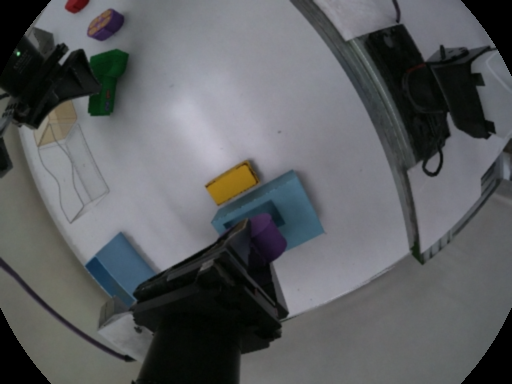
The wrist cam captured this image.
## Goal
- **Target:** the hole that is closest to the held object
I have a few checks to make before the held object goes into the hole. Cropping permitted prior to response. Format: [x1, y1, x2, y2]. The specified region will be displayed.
[190, 140, 320, 270]
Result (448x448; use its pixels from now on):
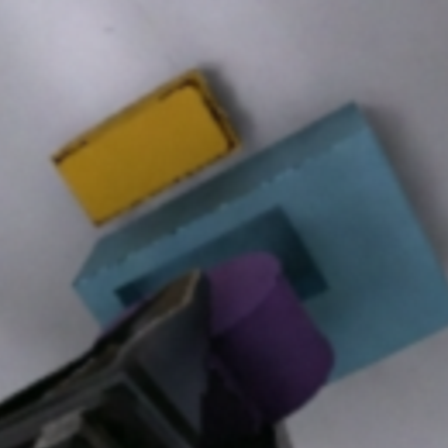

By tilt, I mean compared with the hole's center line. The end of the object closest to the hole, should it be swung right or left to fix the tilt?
It should be swung left.

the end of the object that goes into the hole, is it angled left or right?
right

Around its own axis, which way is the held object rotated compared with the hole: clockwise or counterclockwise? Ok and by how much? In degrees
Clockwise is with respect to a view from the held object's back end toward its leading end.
0°

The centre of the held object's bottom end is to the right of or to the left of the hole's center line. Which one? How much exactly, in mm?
0.7 mm right

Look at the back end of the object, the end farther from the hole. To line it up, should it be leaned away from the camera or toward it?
Toward it

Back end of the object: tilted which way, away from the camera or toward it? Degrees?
Away from the camera, 6°

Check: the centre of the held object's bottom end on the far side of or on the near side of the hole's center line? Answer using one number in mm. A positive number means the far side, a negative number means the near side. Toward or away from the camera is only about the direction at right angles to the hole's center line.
-6.3

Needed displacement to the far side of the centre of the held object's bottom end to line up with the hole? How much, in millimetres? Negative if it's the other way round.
6.3

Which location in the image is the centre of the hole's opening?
(220, 290)

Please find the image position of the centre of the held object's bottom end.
(218, 316)

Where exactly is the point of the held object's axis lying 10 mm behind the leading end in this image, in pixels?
(213, 335)

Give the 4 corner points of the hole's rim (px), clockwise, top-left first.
(112, 290), (280, 203), (330, 288), (167, 365)

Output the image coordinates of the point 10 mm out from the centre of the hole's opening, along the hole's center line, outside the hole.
(218, 304)

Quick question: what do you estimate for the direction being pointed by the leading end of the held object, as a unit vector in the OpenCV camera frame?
[0.15, -0.40, 0.90]

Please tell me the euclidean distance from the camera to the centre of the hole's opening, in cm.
23.2 cm

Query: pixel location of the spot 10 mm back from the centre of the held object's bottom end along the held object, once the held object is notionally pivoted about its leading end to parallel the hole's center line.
(216, 333)

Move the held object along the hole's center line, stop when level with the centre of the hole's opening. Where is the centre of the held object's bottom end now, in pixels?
(224, 274)

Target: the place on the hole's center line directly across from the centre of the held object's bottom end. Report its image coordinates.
(214, 333)
